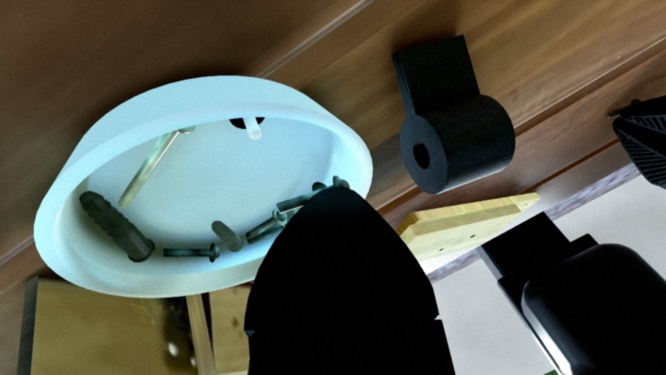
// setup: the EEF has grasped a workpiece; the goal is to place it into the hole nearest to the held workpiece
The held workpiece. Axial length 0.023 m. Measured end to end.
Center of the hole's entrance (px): (421, 155)
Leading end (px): (349, 185)
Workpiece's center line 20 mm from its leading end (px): (286, 206)
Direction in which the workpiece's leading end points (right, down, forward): [0.92, -0.31, 0.24]
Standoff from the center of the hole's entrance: 26.5 mm
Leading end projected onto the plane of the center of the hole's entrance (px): (423, 160)

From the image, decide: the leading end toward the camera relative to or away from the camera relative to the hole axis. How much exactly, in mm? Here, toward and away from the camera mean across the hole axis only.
Toward, 0.4 mm
